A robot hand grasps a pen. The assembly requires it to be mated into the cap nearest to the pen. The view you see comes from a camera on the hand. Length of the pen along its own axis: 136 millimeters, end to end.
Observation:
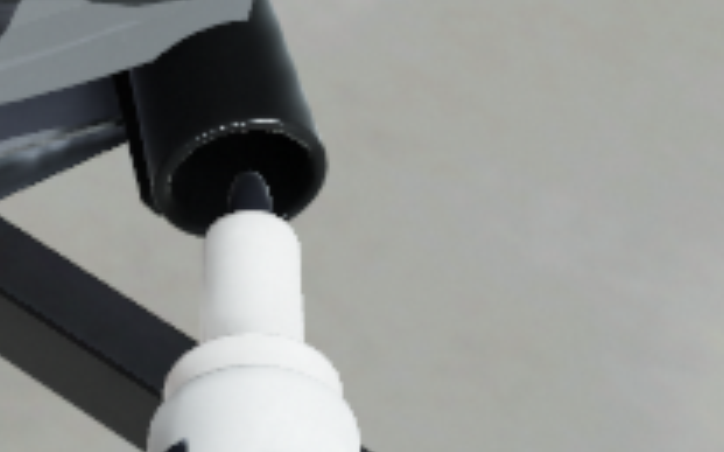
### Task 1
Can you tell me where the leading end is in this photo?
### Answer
(248, 175)
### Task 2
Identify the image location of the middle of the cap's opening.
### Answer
(241, 183)
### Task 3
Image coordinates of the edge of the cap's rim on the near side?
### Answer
(228, 136)
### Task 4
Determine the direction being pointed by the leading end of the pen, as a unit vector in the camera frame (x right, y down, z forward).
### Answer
[0.02, -0.67, 0.74]
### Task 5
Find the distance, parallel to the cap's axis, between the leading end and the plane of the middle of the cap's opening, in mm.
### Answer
3.1 mm
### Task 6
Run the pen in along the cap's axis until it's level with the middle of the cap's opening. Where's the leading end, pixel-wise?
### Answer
(240, 146)
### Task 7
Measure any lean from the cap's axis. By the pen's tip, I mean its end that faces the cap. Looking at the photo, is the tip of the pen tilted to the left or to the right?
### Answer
To the right.
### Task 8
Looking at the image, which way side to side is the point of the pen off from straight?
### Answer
Right
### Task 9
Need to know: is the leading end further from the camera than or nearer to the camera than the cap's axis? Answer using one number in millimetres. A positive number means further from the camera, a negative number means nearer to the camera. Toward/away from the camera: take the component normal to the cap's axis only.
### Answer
-4.3
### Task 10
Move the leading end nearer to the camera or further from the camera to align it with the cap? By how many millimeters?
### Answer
Further, 4.3 mm
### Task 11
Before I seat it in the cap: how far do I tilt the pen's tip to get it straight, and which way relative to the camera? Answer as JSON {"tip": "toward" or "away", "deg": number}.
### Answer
{"tip": "toward", "deg": 7.6}
